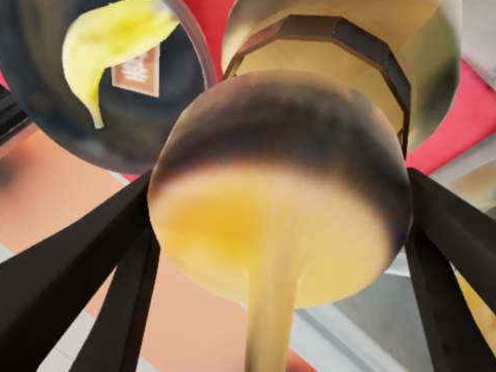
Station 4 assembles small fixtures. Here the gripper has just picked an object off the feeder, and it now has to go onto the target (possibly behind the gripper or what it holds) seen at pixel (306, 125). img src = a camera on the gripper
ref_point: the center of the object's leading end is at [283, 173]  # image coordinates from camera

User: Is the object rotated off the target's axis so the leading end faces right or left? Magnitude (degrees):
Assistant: left, 14°
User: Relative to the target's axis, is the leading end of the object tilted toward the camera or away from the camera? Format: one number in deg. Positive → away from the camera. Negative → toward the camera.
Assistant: 4
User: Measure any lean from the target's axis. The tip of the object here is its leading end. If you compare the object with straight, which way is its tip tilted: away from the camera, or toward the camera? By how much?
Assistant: Away from the camera, 4 degrees
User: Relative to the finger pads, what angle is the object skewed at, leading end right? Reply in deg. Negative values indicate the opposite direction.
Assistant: 1
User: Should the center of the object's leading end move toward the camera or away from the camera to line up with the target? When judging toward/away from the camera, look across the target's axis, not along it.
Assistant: toward
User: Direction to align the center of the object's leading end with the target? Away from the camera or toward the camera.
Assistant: toward
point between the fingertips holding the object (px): [281, 186]
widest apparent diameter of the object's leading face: 235 px
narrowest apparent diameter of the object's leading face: 184 px
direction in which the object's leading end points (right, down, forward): [0.04, -0.47, 0.88]
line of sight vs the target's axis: 36°
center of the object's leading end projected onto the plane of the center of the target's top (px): [295, 144]
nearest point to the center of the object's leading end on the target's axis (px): [295, 153]
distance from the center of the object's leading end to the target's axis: 7.6 mm
